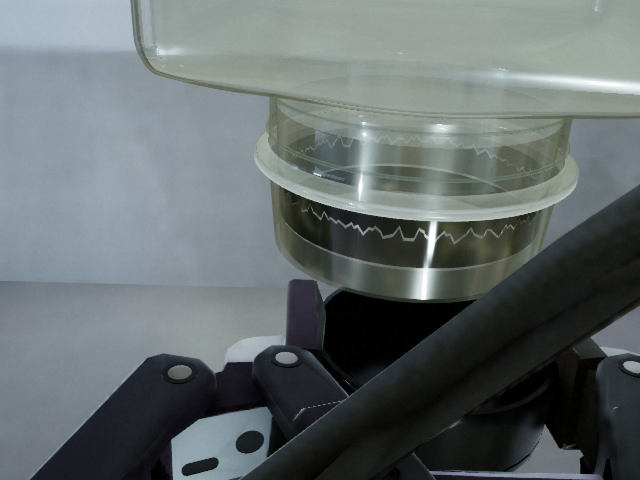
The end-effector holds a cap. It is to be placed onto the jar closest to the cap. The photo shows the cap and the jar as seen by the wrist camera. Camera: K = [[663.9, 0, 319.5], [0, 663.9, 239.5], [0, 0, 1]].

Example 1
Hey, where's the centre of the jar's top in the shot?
(403, 236)
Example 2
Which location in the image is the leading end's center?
(433, 332)
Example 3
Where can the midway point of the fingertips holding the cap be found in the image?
(414, 318)
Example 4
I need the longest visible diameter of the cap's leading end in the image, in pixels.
253
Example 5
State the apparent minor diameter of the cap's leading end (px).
138
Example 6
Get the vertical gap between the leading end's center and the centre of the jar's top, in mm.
29
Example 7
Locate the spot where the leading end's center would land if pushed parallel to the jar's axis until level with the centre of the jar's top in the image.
(448, 212)
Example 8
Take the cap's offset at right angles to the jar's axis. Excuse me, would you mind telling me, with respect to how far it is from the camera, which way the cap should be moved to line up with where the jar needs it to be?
Nearer the camera
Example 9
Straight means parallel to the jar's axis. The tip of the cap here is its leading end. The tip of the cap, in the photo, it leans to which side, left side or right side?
right
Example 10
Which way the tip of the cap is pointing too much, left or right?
It points too much to the right.
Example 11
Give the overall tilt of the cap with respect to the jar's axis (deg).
2
